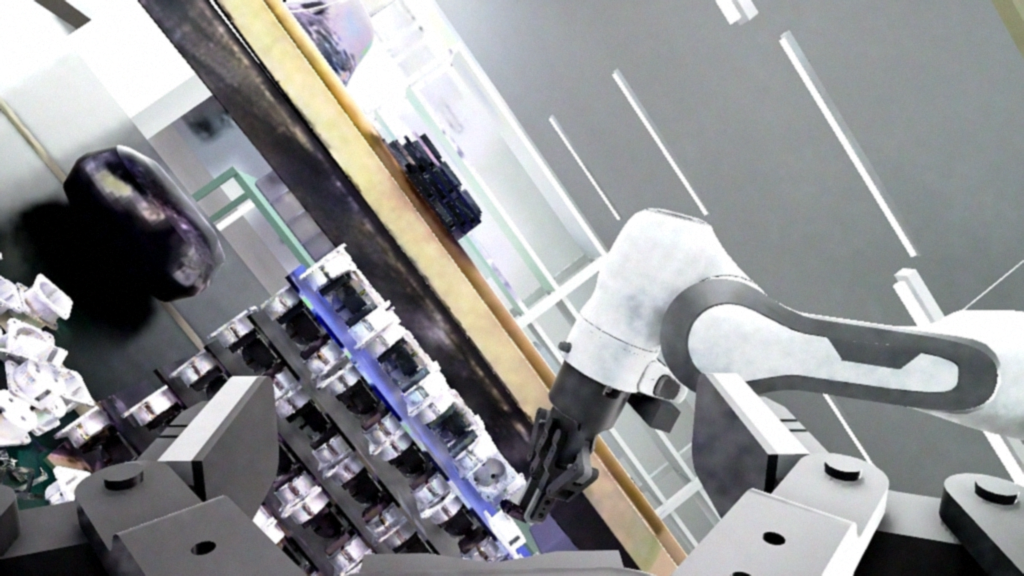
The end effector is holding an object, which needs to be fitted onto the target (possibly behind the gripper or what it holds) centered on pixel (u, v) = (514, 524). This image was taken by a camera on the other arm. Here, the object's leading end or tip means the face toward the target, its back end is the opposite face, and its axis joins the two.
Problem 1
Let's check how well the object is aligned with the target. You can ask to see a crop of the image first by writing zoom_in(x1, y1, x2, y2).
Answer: zoom_in(470, 470, 570, 570)
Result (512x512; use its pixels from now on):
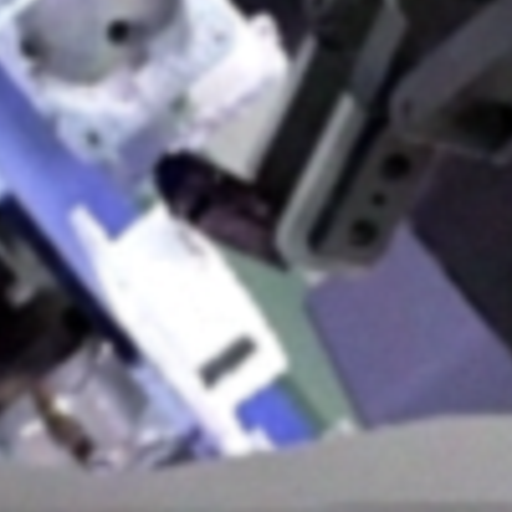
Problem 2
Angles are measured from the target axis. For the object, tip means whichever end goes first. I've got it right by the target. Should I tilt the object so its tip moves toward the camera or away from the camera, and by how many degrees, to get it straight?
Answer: Tip toward the camera, 14.2°
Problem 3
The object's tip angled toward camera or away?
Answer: away
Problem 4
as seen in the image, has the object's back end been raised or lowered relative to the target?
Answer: it's been raised.
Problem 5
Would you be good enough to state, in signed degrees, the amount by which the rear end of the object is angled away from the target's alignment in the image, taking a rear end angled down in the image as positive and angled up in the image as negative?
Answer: -12.8°
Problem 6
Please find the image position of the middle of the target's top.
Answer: [226, 281]
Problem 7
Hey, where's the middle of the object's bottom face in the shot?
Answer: [218, 222]
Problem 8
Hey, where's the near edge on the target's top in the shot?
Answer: [219, 288]
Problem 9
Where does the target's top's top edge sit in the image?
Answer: [166, 197]
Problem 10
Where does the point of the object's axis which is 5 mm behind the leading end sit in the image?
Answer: [232, 203]
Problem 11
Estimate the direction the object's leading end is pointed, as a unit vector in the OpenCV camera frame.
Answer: [-0.60, 0.79, 0.09]
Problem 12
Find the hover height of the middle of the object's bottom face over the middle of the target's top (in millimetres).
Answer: 6.3 mm
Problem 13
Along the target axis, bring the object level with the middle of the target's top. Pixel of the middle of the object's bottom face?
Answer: [193, 241]
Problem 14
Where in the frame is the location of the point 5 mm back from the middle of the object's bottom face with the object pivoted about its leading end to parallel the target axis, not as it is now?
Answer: [237, 206]
